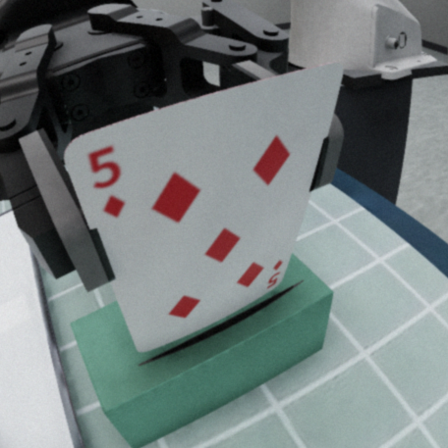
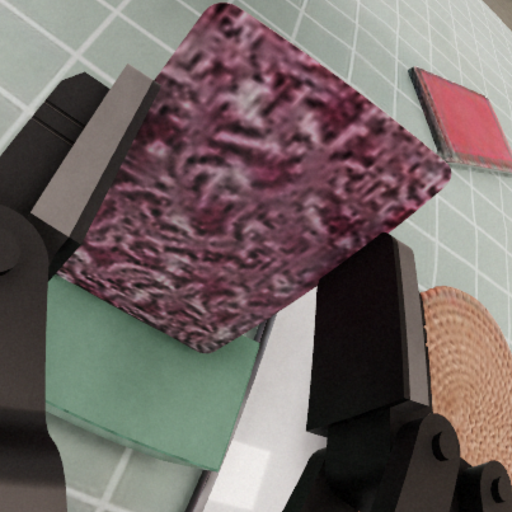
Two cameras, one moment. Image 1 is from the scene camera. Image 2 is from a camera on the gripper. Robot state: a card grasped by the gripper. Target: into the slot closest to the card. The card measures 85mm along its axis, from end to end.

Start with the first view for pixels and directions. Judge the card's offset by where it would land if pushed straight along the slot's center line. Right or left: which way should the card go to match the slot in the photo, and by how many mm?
Right, 4.3 mm
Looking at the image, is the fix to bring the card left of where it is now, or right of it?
The fix is to bring it right.
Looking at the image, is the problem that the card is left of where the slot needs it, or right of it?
It's left of it.
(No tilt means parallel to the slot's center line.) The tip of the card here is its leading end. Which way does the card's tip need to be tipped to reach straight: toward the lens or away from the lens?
Toward the lens, by 13.9°.
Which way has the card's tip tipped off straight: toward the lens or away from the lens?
Away from the lens, by 13.9°.
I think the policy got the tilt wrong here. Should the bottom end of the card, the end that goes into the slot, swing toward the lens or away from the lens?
toward
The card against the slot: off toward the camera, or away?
away
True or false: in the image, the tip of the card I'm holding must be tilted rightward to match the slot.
True
